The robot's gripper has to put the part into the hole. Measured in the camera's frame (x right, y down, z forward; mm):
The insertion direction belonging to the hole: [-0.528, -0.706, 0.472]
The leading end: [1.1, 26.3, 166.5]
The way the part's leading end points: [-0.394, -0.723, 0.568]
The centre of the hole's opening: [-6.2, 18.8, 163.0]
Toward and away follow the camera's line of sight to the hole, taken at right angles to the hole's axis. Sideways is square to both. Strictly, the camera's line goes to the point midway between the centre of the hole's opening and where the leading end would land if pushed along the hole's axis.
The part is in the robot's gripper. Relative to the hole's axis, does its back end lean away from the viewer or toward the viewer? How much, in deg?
toward, 6 degrees
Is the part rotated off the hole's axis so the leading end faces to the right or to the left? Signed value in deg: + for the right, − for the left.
7
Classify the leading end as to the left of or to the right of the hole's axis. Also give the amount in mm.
right, 2.2 mm
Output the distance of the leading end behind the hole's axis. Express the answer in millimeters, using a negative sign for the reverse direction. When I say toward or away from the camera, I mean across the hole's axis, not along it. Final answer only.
7.8
